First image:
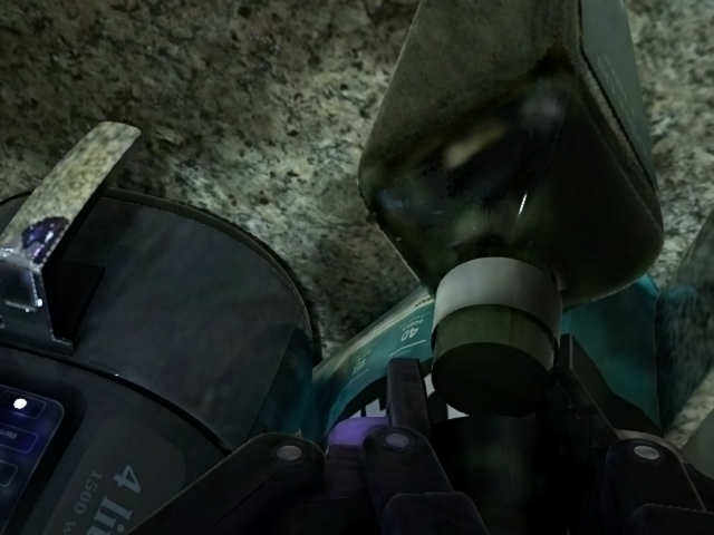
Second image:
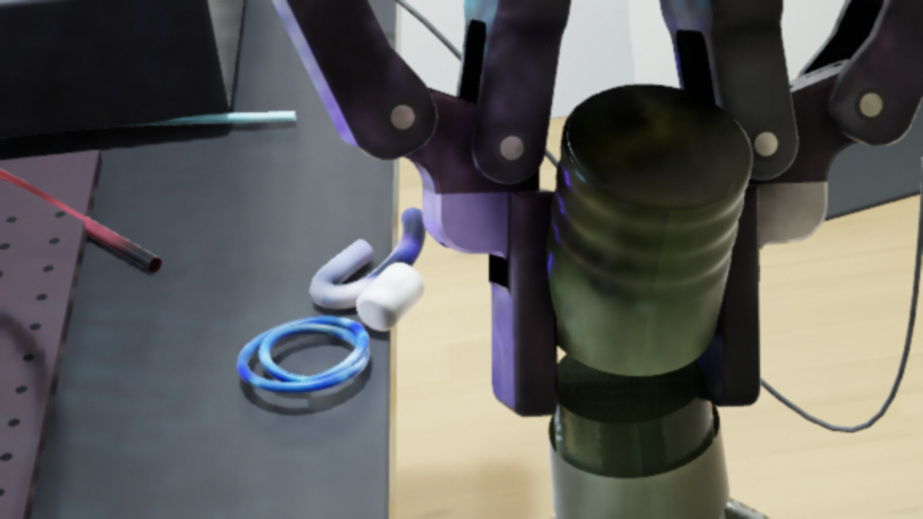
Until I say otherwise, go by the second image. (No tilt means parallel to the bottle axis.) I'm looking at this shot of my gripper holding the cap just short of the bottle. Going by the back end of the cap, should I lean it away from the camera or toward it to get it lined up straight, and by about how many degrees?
Away from the camera, 10.8°

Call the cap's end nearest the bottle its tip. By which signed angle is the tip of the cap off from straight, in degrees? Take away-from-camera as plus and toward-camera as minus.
+10.8°

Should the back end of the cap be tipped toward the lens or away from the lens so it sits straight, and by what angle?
Away from the lens, 10.8°

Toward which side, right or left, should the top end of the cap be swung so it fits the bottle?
left

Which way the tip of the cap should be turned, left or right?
It should be turned to the right.

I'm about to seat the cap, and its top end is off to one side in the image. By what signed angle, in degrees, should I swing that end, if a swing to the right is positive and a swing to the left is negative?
-11.6°

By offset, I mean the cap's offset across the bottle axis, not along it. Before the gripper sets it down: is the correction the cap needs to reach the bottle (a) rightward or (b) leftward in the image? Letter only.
b

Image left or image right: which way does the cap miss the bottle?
Image right

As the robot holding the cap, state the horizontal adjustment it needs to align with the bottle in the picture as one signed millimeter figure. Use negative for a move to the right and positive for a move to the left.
+0.7 mm

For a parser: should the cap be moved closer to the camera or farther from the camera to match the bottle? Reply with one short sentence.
It should be moved farther from the camera.

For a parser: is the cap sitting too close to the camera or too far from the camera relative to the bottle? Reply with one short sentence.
It is too close to the camera.

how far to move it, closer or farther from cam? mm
farther, 2.1 mm
